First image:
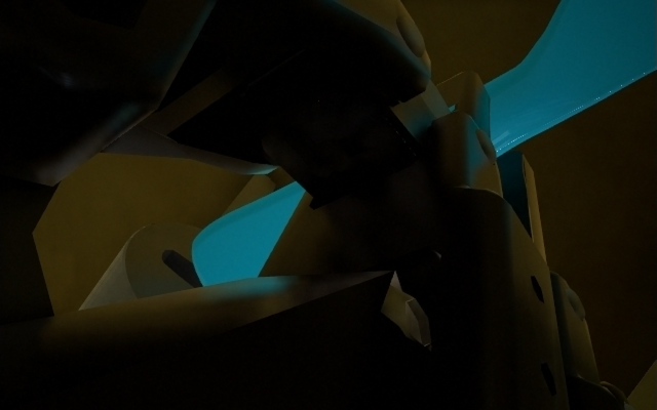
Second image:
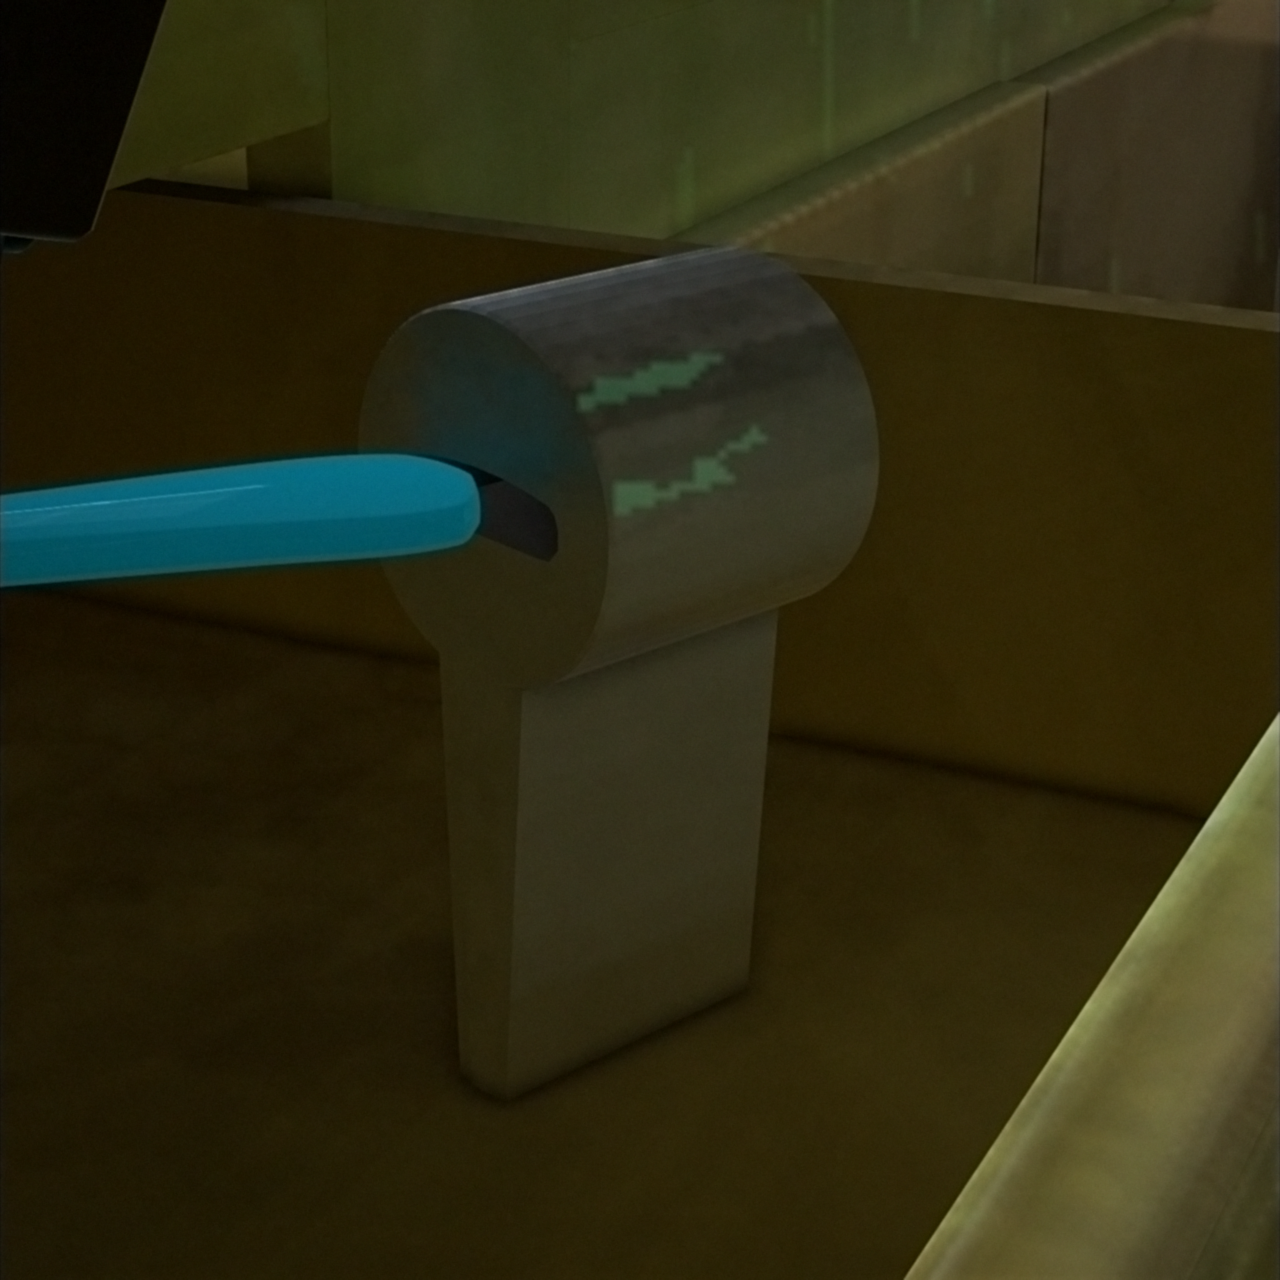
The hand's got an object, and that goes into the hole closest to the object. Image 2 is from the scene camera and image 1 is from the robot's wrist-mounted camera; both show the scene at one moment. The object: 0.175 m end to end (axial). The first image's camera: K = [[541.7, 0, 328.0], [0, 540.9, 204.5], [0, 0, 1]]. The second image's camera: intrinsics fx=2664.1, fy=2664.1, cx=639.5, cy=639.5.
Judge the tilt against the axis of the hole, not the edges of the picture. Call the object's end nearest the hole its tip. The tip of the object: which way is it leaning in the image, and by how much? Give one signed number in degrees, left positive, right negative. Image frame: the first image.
17.7°

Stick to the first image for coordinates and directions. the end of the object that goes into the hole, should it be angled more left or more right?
right

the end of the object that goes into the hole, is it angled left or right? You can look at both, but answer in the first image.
left

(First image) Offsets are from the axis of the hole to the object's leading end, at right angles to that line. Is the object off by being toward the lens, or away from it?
Toward the lens, 1.8 mm.
